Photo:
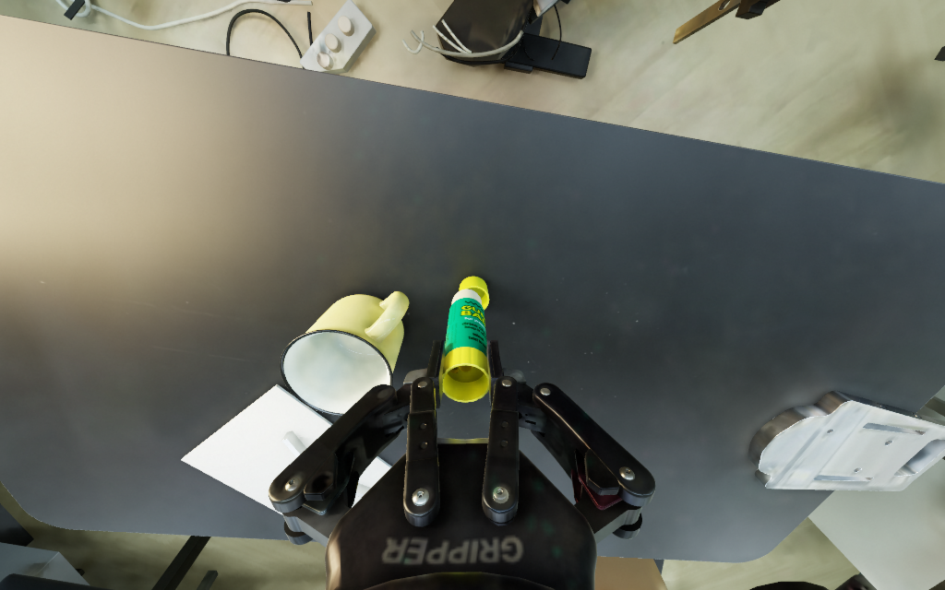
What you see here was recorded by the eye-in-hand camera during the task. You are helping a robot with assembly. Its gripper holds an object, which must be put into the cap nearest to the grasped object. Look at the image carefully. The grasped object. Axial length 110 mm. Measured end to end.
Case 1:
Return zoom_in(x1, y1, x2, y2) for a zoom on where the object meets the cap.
zoom_in(390, 230, 530, 370)
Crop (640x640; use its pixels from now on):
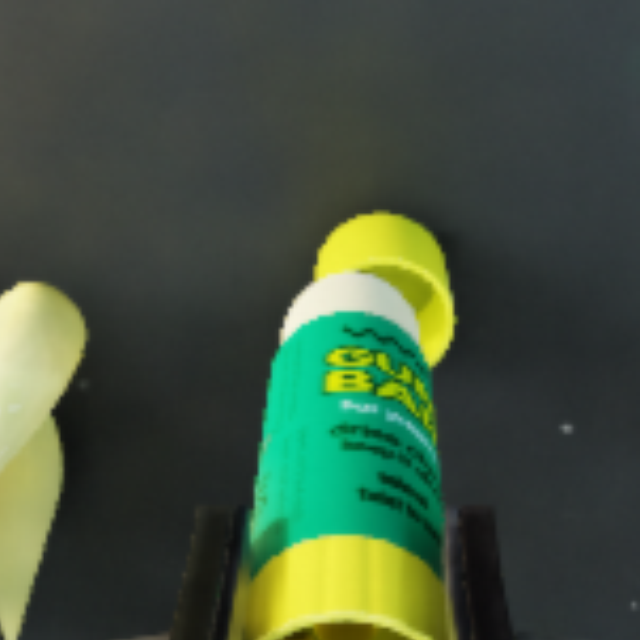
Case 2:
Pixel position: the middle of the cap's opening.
(384, 322)
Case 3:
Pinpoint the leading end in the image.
(351, 326)
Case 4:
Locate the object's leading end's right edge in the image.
(412, 324)
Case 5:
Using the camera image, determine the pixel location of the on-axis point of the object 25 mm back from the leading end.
(350, 385)
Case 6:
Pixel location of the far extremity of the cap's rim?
(386, 378)
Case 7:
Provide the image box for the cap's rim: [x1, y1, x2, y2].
[320, 264, 447, 378]
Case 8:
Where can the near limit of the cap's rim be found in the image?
(381, 264)
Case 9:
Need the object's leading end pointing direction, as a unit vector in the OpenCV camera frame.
[-0.01, -0.42, 0.91]
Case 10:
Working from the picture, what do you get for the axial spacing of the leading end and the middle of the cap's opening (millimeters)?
20
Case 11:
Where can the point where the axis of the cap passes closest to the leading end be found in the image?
(386, 364)
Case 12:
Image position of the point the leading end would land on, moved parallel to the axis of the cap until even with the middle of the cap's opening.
(350, 286)
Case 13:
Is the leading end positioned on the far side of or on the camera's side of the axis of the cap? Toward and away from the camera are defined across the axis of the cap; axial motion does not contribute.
camera's side
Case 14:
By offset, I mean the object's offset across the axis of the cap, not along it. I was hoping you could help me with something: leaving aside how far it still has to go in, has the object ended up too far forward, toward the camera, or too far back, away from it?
forward
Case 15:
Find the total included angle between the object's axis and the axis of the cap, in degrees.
1
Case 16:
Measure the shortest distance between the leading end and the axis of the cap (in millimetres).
11
